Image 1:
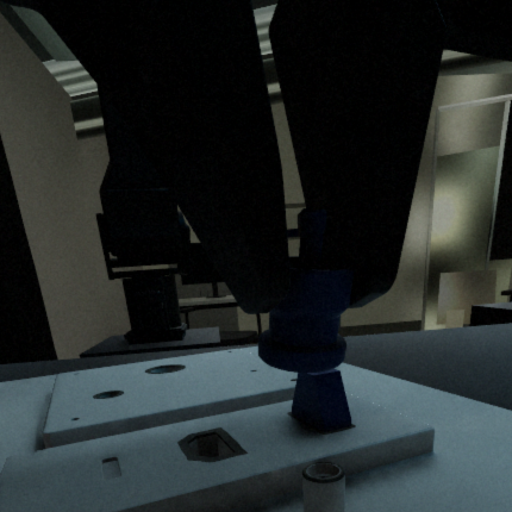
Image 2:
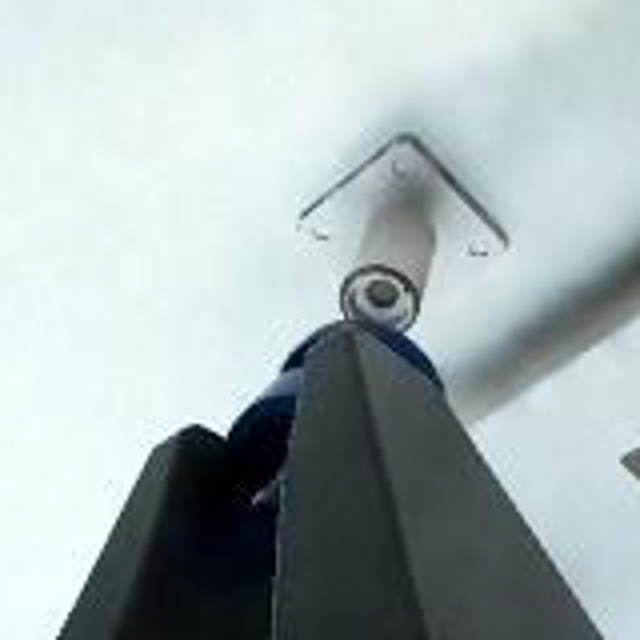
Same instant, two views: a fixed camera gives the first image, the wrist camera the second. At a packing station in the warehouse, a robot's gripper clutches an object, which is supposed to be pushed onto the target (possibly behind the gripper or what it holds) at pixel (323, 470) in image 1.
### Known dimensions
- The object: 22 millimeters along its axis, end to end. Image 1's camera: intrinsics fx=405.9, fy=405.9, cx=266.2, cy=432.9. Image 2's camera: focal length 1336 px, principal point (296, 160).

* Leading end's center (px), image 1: (301, 357)
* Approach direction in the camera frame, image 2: [0.21, -0.39, 0.90]
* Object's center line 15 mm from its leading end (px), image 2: (301, 481)
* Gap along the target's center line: 23.2 mm
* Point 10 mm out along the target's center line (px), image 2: (362, 355)
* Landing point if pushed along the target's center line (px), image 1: (305, 478)
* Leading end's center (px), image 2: (365, 397)
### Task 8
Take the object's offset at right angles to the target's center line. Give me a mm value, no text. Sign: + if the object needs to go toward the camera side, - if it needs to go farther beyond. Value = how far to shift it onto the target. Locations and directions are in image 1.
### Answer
-3.4
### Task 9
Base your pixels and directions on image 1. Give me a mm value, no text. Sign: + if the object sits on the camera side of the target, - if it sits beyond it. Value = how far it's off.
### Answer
3.4
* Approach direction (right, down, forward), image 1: [0.07, 0.93, 0.37]
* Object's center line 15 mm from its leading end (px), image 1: (309, 261)
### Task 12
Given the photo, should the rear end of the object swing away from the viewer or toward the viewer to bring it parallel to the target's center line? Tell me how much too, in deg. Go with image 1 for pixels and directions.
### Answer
Away, 9 degrees
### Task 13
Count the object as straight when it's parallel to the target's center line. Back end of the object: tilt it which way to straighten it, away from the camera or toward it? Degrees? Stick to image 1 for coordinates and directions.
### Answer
Away from the camera, 9°
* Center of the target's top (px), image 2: (378, 304)
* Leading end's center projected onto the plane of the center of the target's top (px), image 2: (404, 270)
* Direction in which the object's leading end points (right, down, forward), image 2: [0.36, -0.25, 0.90]
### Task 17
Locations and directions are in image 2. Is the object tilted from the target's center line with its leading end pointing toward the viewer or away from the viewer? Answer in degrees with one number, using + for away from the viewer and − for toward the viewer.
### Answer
5
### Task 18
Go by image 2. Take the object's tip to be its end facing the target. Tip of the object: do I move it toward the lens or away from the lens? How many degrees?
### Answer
Toward the lens, 5°
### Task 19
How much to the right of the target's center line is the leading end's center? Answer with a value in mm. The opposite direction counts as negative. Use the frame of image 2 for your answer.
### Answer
1.4
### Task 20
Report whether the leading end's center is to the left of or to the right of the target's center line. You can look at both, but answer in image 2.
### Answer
Right
